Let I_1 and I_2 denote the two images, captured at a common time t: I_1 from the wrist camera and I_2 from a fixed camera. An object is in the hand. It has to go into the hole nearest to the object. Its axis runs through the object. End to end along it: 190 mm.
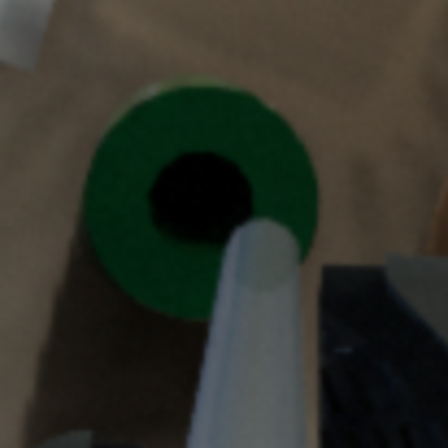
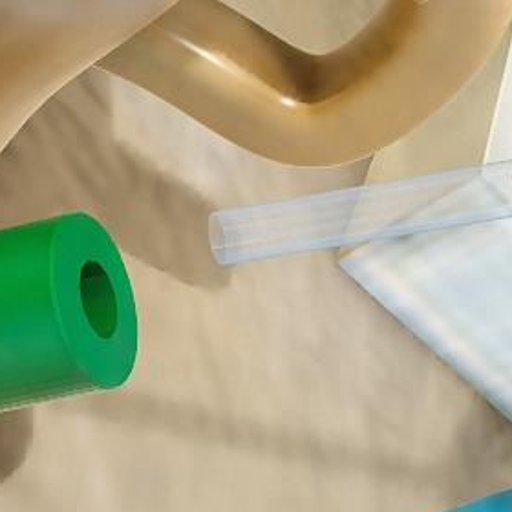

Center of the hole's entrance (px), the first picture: (201, 203)
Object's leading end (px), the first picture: (262, 255)
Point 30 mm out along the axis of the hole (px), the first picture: (208, 226)
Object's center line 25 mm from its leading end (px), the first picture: (260, 284)
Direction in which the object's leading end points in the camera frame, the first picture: [0.03, -0.06, 1.00]
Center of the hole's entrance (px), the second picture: (99, 299)
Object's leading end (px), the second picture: (217, 238)
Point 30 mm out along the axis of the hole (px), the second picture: (295, 255)
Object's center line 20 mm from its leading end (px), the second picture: (349, 216)
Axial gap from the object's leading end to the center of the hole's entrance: 17.9 mm
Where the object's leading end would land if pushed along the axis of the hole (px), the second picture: (106, 264)
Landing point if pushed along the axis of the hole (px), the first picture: (255, 240)

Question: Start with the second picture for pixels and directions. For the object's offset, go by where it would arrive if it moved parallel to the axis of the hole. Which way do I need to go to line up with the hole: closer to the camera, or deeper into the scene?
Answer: Closer to the camera.

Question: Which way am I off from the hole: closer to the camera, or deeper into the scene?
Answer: Deeper into the scene.

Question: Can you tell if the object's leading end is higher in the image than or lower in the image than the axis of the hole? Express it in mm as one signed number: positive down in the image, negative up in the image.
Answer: -4.8

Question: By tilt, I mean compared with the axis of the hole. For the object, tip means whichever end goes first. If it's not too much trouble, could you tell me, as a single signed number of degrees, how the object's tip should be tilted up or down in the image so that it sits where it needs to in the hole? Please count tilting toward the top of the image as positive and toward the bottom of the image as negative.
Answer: -3°

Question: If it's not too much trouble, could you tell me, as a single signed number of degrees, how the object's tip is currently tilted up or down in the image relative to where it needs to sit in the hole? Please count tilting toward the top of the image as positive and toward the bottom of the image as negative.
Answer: +3°
